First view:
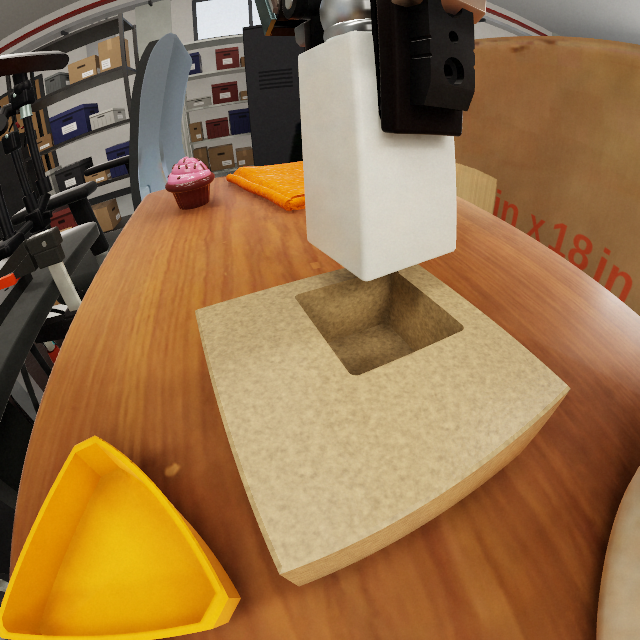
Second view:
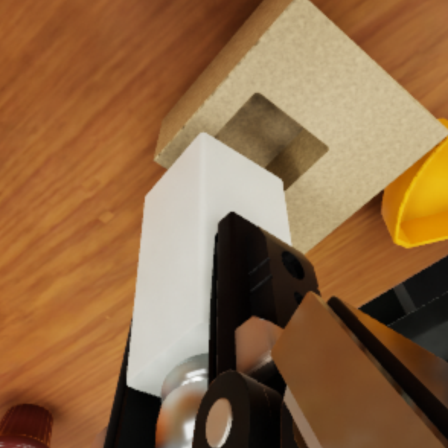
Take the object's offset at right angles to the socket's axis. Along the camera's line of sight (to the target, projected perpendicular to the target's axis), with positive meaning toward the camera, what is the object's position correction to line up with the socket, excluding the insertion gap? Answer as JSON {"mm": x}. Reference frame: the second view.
{"mm": 3.2}
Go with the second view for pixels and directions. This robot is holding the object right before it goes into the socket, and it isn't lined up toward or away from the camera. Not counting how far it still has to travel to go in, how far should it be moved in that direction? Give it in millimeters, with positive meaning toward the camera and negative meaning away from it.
+3.2 mm
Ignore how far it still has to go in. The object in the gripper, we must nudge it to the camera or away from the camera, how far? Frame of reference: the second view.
To the camera, 3.2 mm.
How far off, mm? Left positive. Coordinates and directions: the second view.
18.4 mm
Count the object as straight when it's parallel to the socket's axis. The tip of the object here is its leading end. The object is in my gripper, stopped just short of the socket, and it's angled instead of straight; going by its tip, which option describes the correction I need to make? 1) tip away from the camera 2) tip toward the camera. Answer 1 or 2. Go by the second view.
1
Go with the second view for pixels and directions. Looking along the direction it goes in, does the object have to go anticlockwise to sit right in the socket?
No
